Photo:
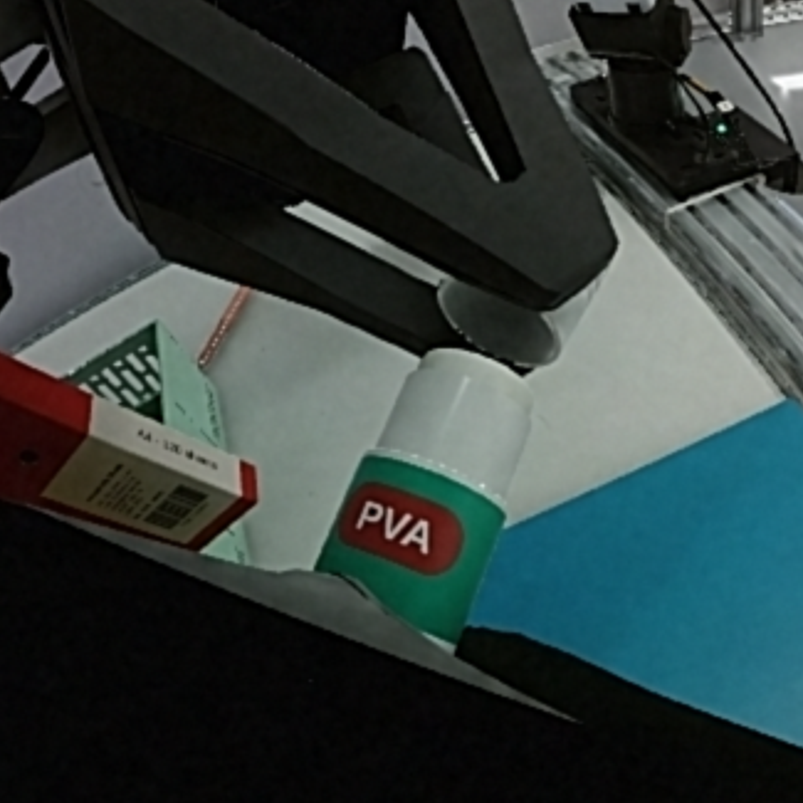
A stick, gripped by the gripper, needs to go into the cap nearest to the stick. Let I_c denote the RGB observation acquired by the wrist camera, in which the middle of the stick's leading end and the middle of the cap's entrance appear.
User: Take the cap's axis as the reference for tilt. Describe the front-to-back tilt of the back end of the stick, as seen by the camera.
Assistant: Leaning away from the camera
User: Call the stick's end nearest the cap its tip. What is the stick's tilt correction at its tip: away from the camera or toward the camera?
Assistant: The tip needs 3° away from the camera.
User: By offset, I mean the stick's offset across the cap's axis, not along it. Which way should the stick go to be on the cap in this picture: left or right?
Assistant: left
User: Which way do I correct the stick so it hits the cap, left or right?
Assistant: left
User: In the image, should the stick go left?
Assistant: Yes
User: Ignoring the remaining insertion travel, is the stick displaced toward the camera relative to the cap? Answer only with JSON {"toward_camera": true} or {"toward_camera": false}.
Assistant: {"toward_camera": true}
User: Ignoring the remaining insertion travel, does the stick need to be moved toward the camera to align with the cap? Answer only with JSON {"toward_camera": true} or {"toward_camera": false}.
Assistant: {"toward_camera": false}
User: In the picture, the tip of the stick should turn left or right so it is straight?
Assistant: right
